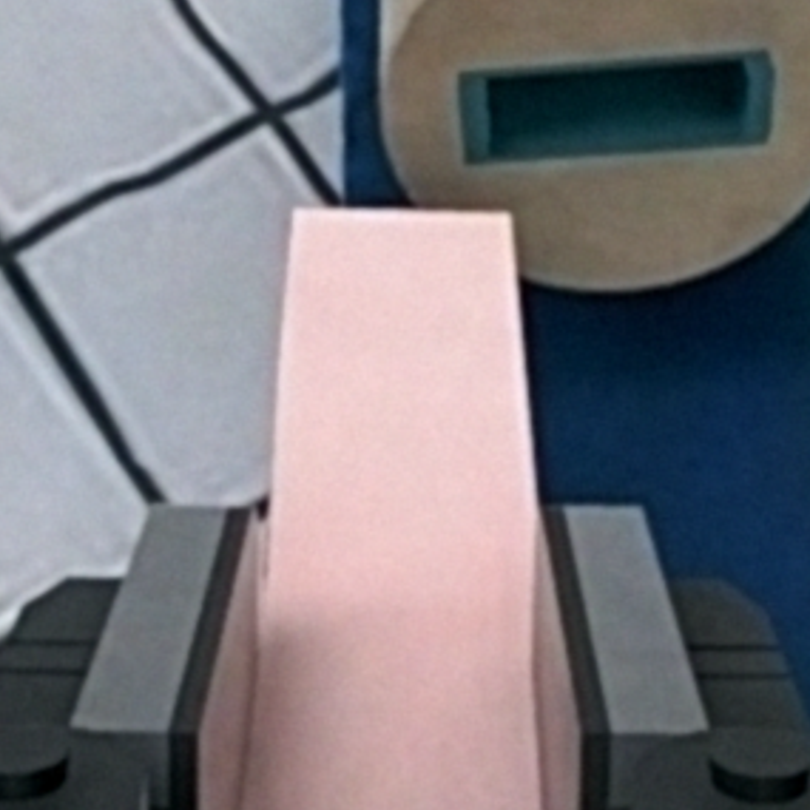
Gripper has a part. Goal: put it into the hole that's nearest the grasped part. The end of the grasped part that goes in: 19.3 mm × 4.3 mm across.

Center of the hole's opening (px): (617, 108)
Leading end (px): (402, 227)
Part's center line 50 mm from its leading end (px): (396, 639)
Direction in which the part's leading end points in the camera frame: [-0.02, -0.53, 0.85]
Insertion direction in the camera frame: [-0.03, -0.57, 0.82]
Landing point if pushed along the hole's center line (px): (403, 148)
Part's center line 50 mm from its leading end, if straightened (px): (400, 662)
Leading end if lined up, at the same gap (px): (627, 185)

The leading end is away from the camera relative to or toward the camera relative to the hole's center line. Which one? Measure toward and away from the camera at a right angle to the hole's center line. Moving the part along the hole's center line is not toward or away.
Away

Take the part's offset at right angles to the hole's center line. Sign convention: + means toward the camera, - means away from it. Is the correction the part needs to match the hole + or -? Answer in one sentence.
The correction is +.

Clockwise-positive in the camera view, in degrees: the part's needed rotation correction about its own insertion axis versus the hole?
-6°

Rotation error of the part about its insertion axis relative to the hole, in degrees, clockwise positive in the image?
+6

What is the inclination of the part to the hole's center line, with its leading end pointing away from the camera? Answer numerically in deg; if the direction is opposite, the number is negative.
3

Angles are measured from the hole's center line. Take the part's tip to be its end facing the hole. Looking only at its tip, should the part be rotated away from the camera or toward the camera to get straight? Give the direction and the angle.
Toward the camera, 3°
